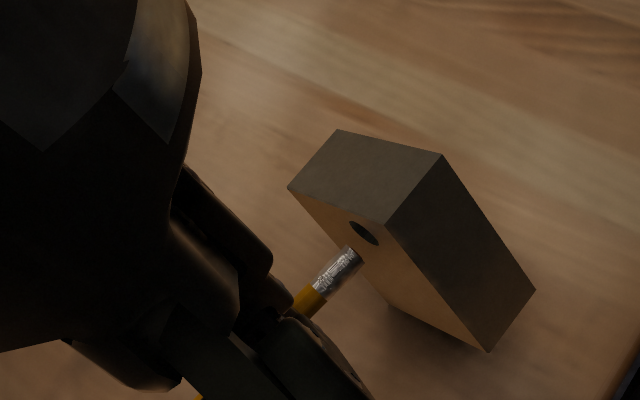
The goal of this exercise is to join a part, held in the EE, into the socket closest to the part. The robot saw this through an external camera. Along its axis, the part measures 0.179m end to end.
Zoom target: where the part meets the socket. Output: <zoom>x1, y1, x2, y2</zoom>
<zoom>260, 200, 430, 370</zoom>
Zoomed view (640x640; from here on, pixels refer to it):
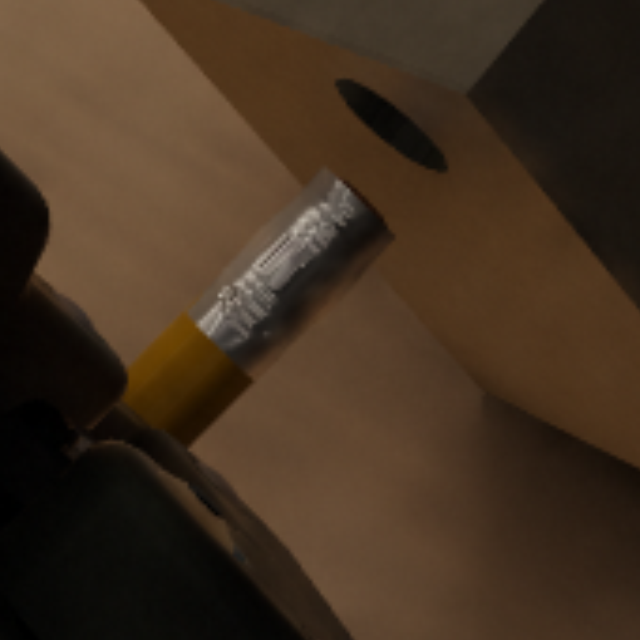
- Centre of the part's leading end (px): (365, 197)
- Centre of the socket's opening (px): (391, 125)
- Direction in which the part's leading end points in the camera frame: [0.70, -0.71, 0.03]
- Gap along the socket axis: 4.8 mm
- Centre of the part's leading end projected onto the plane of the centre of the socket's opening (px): (404, 150)
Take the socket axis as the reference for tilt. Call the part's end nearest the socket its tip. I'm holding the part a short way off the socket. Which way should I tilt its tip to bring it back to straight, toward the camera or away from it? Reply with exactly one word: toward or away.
away
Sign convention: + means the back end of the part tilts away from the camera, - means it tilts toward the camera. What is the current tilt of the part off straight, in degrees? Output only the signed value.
+12
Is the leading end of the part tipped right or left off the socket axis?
Right
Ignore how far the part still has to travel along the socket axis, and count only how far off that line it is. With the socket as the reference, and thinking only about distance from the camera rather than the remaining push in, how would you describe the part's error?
Further from the camera than the target
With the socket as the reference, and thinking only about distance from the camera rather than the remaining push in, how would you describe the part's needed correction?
Closer to the camera
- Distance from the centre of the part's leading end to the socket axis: 3.8 mm
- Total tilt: 13°
